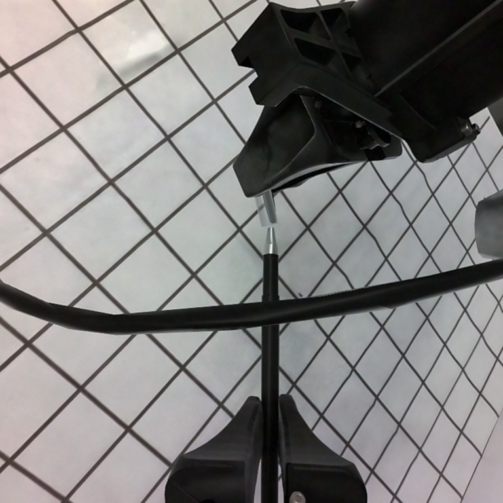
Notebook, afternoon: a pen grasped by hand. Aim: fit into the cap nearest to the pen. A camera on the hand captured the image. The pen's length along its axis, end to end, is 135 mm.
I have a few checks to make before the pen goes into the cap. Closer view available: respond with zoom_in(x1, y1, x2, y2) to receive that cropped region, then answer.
zoom_in(220, 210, 320, 310)
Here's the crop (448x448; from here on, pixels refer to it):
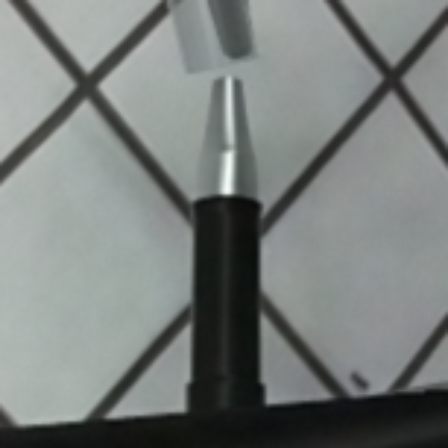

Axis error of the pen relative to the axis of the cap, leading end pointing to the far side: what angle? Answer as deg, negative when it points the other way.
20

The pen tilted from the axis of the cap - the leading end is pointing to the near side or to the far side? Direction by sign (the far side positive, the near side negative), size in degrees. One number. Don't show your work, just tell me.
20

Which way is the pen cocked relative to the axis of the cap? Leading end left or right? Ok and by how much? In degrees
13° right

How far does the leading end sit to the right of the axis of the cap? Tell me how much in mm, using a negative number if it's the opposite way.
0.2
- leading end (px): [227, 79]
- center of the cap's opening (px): [222, 66]
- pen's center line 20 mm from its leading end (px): [226, 242]
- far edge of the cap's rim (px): [222, 66]
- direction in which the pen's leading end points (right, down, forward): [0.02, -0.97, 0.25]
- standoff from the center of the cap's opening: 1.6 mm
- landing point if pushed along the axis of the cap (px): [224, 66]
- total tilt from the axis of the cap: 23°
